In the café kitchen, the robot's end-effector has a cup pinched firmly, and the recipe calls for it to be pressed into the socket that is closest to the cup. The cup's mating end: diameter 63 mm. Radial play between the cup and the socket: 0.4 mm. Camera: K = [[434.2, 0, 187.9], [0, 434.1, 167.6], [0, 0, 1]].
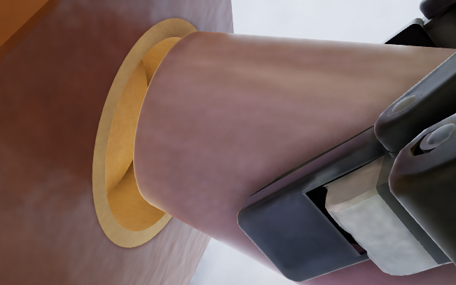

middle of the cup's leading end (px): [177, 120]
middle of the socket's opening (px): [163, 138]
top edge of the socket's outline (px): [188, 41]
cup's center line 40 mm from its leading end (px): [298, 156]
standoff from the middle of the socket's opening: 2.8 mm

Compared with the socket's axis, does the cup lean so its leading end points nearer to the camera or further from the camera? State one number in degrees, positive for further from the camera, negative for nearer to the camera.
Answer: -1

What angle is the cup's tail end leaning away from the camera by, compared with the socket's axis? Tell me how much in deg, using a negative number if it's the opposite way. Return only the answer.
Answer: 1

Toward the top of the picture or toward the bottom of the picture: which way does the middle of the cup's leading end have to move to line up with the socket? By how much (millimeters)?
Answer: down, 6.6 mm

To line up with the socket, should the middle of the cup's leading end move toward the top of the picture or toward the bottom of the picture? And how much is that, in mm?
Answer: down, 6.6 mm

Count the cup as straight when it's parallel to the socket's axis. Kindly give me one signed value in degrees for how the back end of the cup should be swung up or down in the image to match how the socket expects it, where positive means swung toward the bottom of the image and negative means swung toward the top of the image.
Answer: -2°

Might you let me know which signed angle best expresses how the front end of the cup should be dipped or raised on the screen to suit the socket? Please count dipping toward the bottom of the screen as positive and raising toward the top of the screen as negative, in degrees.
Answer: +2°

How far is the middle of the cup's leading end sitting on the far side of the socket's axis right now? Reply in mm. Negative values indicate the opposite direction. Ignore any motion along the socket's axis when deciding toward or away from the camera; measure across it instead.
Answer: 1.1
